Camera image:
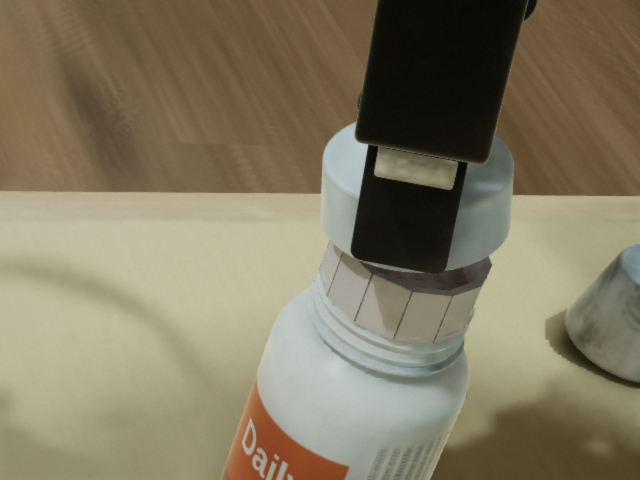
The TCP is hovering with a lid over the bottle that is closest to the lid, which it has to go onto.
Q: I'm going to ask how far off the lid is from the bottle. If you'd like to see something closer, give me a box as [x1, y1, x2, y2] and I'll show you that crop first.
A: [270, 100, 560, 390]
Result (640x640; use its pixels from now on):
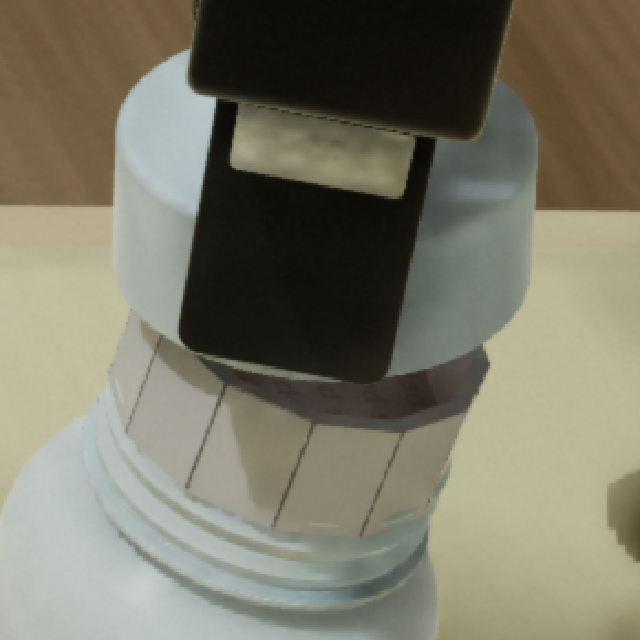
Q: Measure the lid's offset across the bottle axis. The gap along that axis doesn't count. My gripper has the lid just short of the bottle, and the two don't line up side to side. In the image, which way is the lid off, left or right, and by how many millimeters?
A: Left, 2 mm
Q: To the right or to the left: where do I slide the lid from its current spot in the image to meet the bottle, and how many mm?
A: To the right, 2 mm
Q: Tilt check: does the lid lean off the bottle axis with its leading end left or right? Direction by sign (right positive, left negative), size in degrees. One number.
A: 15.5
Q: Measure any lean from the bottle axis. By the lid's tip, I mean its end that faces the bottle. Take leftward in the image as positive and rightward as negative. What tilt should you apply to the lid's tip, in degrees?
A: 15.5°
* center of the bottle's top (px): x=319, y=316
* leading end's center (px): x=320, y=264
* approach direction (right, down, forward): [-0.28, 0.78, 0.56]
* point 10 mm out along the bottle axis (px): x=348, y=242
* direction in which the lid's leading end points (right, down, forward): [-0.01, 0.83, 0.55]
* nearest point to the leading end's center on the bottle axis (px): x=338, y=266
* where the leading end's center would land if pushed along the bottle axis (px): x=301, y=314
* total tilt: 15.5°
